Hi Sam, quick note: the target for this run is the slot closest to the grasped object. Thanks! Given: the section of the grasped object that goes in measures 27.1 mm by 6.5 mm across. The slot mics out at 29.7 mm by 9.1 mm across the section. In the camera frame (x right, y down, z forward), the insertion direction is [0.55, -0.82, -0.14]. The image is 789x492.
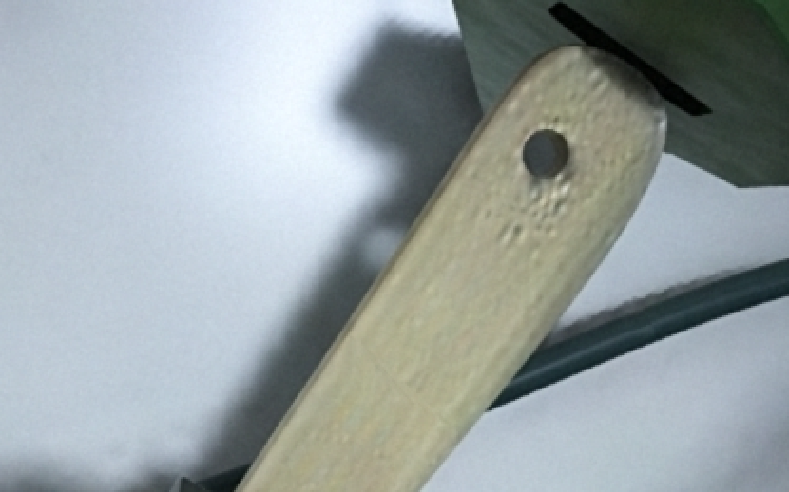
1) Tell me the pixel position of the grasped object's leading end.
(625, 66)

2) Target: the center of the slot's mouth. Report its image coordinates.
(627, 61)

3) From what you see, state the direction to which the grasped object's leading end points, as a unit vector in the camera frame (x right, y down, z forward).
[0.55, -0.82, -0.13]

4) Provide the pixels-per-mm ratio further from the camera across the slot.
2.1

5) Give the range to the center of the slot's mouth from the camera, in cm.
17.3 cm

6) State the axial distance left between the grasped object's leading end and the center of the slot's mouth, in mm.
2.2 mm

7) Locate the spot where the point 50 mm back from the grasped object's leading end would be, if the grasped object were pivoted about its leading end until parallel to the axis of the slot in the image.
(436, 337)

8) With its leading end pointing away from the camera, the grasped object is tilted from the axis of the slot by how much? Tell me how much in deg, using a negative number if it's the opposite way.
1

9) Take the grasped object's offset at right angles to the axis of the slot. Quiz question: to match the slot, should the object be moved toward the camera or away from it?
Away from it

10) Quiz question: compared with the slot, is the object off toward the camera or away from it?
Toward it
